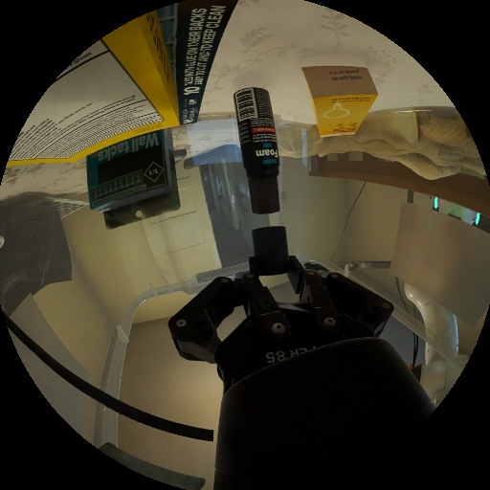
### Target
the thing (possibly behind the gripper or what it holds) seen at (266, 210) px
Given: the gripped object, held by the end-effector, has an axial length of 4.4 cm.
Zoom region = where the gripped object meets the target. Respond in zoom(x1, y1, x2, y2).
zoom(210, 180, 320, 290)
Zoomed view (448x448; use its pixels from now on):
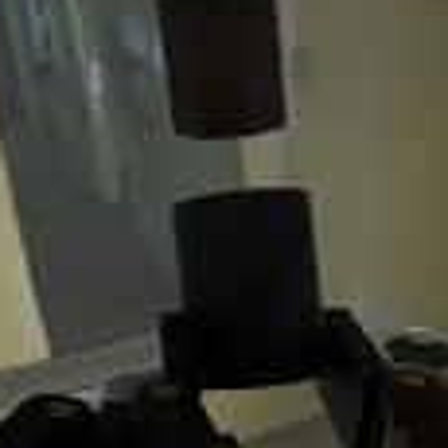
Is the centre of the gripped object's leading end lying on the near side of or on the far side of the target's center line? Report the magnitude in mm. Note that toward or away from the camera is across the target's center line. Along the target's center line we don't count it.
Can't tell exactly from this view: somewhere between 20 mm to the near side and 2 mm to the near side. I'd look again from closer, or from another side.
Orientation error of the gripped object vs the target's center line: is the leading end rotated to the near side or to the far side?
far side
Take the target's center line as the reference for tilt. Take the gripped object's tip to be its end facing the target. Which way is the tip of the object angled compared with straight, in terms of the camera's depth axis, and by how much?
Away from the camera, 28°
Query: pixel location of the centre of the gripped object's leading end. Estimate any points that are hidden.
(239, 201)
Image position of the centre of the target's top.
(232, 125)
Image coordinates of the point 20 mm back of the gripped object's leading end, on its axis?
(248, 282)
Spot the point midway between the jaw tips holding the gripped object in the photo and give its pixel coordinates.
(252, 348)
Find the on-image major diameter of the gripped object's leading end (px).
141 px
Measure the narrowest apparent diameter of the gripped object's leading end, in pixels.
21 px
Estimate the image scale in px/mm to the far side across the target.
0.9
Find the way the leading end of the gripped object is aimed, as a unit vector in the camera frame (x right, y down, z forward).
[-0.10, -0.99, 0.07]
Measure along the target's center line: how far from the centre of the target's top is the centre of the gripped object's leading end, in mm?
18 mm
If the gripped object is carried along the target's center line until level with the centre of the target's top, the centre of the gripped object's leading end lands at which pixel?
(233, 130)
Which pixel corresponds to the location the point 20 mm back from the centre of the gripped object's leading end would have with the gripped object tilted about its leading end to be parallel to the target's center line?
(246, 275)
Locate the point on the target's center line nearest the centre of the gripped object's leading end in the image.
(238, 193)
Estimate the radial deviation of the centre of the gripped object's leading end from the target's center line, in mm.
6 mm
